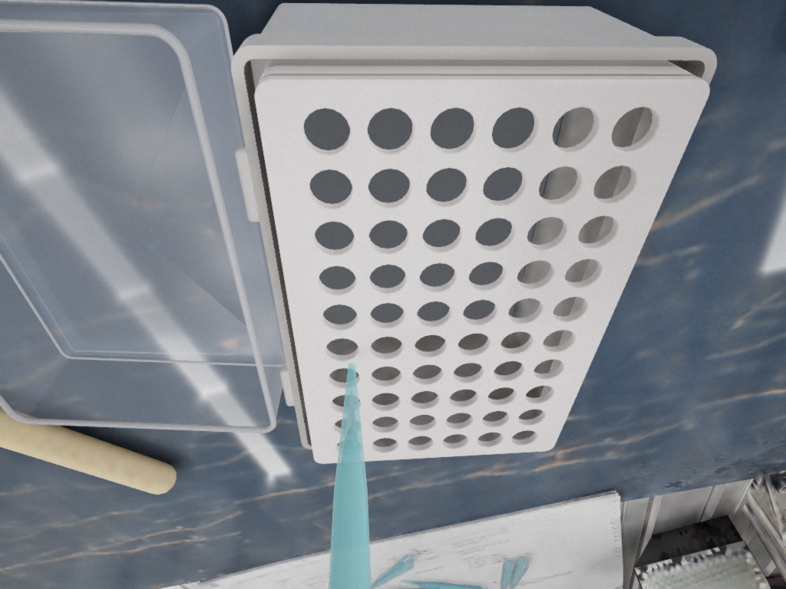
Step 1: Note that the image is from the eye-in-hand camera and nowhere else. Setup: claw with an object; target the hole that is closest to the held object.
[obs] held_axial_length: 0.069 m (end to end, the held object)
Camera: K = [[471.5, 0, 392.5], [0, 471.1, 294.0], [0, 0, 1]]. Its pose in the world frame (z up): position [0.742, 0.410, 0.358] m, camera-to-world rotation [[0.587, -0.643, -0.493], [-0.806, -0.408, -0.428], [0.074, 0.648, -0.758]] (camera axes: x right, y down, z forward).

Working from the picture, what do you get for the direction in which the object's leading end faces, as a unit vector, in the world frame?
[0.00, -0.02, -1.00]
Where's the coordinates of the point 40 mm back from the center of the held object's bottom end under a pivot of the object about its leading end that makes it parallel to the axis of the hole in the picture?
[353, 541]
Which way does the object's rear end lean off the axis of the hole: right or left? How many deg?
left, 1°
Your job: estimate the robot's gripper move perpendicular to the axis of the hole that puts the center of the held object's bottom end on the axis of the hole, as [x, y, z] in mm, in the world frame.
[0.5, 3.0, 0.0]
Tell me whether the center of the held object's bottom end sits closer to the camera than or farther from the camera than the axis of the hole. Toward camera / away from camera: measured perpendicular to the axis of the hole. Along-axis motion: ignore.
farther
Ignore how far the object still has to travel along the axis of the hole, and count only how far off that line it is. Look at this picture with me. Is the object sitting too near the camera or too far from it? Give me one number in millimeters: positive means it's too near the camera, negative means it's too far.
-2 mm
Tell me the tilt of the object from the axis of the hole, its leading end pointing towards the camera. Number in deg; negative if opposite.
0
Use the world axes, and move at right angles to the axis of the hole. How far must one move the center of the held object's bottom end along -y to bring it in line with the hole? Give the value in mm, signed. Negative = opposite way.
-3
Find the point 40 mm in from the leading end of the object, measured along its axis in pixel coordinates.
[350, 541]
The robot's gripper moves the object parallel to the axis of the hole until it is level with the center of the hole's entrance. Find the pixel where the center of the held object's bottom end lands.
[351, 356]
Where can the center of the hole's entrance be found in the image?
[342, 350]
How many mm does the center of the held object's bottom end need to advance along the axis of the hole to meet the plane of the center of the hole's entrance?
3 mm
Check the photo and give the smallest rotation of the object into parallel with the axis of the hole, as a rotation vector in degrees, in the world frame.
[1, 0, 0]
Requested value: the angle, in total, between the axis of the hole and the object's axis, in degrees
1°
